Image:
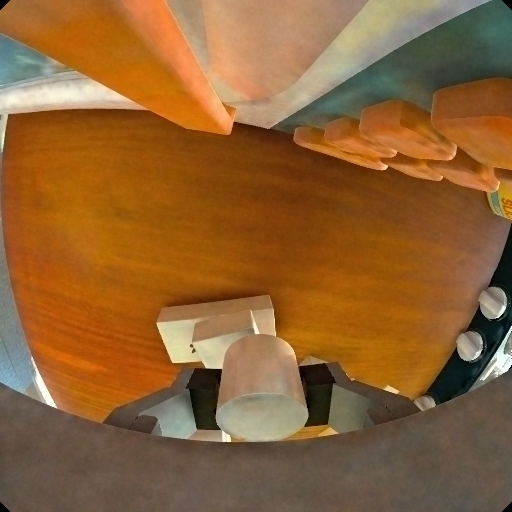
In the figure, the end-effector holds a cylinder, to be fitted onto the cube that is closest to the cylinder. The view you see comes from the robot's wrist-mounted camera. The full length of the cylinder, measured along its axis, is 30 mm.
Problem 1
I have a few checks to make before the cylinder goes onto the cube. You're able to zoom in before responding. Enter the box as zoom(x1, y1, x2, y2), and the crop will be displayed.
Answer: zoom(110, 210, 360, 460)
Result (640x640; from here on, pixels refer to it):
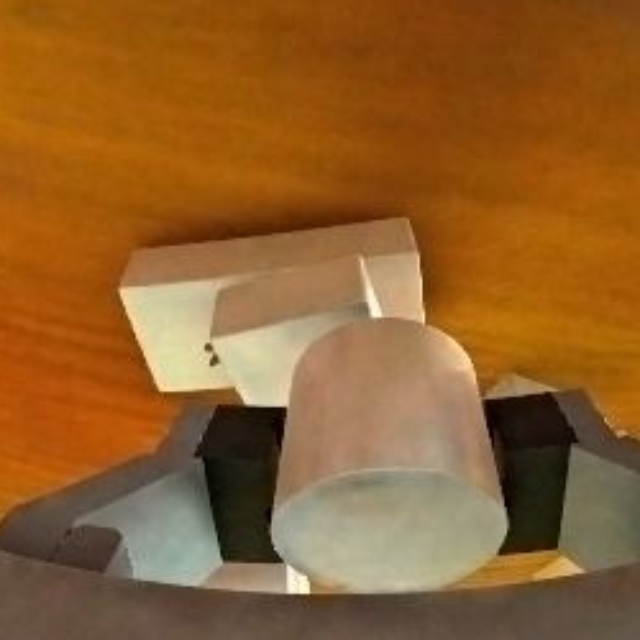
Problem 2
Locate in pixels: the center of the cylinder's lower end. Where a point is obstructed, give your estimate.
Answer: (383, 389)
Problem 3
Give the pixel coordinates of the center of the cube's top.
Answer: (312, 378)
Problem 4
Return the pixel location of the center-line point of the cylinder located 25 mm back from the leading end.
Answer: (388, 512)
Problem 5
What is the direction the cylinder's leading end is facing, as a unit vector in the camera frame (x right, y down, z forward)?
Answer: [-0.01, -0.29, 0.96]
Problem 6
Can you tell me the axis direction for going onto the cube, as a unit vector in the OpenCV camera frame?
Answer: [-0.10, -0.36, 0.93]
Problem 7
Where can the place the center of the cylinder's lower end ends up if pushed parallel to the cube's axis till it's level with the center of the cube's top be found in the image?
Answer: (373, 331)
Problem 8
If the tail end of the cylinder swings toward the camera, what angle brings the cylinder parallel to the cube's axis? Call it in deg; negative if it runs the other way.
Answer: -5
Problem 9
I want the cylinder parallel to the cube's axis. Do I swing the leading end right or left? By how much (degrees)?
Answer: left, 5°
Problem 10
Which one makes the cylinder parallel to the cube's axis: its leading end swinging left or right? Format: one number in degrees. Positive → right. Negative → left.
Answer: -5
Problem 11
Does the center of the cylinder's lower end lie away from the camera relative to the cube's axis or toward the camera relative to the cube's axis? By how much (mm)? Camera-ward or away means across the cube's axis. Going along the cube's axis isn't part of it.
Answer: toward, 10.4 mm
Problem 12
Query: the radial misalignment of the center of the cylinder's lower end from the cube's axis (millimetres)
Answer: 15.8 mm
